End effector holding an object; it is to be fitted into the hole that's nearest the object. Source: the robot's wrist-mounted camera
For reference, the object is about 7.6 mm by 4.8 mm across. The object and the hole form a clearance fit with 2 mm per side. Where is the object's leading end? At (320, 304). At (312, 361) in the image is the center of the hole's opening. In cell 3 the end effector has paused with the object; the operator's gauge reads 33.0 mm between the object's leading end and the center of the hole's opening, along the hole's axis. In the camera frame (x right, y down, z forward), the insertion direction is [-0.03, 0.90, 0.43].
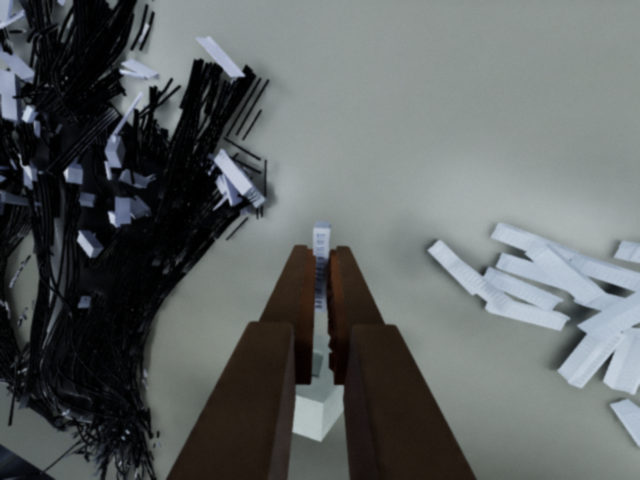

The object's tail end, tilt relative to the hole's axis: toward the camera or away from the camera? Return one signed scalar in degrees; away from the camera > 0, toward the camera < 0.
1
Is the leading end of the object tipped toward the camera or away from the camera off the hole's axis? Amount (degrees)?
1° toward
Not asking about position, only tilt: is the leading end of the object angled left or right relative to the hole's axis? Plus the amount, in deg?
0°
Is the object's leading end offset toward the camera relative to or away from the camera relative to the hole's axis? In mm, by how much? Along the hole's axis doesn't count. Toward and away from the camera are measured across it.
0.5 mm toward
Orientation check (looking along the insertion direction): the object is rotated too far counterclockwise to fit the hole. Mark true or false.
True
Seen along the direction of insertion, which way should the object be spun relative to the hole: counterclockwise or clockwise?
It should be spun clockwise.
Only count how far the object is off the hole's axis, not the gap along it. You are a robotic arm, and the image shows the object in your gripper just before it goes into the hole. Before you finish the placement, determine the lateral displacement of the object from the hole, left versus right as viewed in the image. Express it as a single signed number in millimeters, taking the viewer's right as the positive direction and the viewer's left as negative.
+2.6 mm
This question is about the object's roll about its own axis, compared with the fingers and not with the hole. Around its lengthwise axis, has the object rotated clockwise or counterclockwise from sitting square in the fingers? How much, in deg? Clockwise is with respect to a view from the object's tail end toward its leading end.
6° clockwise
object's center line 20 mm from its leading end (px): (321, 256)
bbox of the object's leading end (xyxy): [311, 297, 327, 313]
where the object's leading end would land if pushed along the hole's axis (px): (318, 362)
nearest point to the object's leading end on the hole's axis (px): (312, 303)
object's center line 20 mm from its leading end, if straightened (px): (321, 257)
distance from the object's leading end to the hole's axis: 2.6 mm
